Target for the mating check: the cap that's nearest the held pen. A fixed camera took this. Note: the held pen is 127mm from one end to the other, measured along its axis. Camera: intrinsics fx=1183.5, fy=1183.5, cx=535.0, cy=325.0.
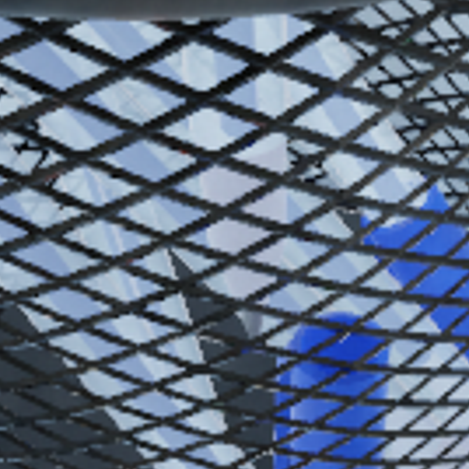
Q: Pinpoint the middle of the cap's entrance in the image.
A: [341, 345]

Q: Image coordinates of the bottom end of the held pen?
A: [254, 342]

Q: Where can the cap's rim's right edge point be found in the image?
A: [381, 344]

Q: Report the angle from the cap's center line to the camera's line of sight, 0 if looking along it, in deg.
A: 42 degrees

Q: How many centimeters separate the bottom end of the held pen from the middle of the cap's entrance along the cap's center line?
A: 0.1 cm

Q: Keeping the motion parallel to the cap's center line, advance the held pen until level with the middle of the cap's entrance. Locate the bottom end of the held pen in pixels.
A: [255, 350]

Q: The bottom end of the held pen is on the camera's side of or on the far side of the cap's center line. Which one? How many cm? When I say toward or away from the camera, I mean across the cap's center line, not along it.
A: camera's side, 0.1 cm

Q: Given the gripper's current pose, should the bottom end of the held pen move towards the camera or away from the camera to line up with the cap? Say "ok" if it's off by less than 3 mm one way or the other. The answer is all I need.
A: ok

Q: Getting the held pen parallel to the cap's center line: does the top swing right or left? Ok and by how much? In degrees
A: Can't tell exactly from this view: probably between 11 degrees left and 18 degrees right. A closer look or another angle would help.

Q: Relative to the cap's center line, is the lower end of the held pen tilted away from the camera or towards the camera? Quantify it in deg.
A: Unclear from this view: probably between 20 degrees towards and 9 degrees away. A closer look or another angle would help.

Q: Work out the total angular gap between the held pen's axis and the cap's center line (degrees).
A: 1 degree
